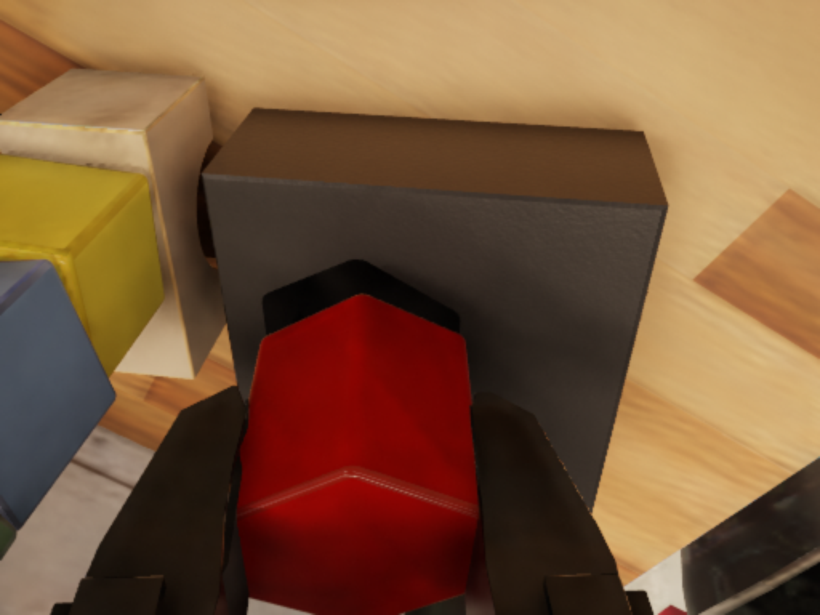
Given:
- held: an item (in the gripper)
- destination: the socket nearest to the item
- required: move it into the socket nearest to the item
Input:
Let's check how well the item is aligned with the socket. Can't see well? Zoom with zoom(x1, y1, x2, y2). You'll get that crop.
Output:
zoom(140, 135, 620, 615)
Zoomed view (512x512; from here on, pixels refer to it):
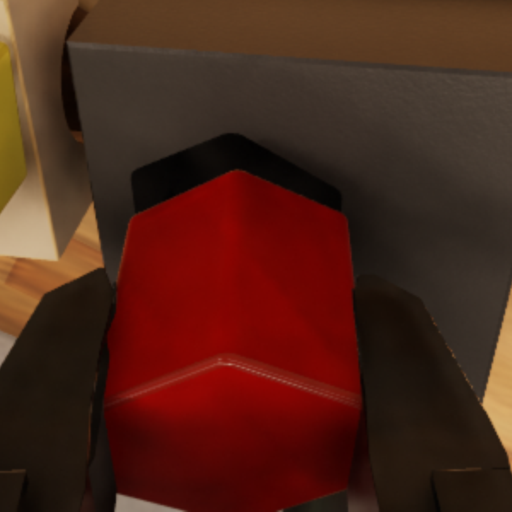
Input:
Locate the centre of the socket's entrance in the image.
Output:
x=236, y=228
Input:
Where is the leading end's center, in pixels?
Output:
x=240, y=258
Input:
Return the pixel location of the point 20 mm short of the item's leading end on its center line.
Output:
x=240, y=345
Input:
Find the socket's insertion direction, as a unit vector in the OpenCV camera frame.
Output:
[0.12, -0.59, 0.80]
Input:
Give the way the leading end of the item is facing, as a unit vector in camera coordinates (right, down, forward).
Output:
[-0.05, -0.64, 0.77]
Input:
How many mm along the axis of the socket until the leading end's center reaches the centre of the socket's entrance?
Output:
9 mm
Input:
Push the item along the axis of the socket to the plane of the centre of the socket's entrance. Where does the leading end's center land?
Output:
x=248, y=226
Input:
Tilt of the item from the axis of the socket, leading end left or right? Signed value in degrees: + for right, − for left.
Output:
-10.2
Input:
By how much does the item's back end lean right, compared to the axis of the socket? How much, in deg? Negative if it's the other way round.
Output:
10.2
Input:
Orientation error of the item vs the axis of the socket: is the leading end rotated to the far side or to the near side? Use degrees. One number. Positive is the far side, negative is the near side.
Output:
-1.2
